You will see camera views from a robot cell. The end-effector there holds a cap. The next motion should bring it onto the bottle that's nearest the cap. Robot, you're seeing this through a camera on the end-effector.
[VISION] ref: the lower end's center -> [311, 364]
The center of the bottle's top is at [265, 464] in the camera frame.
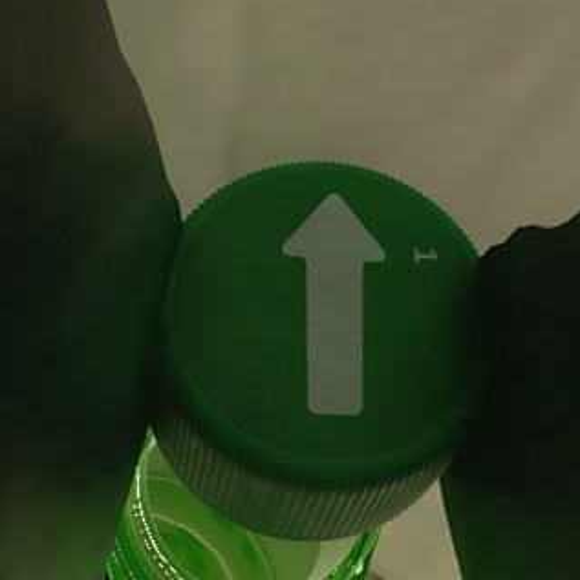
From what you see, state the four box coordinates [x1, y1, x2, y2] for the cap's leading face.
[142, 226, 467, 542]

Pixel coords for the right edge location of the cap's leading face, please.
[467, 378]

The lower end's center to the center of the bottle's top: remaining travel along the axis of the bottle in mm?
9 mm

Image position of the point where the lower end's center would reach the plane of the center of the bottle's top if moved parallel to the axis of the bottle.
[287, 399]

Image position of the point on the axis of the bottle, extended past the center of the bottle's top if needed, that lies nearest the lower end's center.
[289, 433]

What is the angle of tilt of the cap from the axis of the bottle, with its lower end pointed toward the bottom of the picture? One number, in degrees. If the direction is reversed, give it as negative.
3

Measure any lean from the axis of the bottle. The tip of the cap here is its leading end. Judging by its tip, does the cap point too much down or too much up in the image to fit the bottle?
down

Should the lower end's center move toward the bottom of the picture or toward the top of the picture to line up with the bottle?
down

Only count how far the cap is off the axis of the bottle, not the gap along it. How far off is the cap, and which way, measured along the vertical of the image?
6 mm toward the top

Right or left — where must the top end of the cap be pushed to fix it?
It must be pushed to the right.

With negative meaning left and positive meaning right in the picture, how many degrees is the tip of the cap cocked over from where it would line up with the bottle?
7°
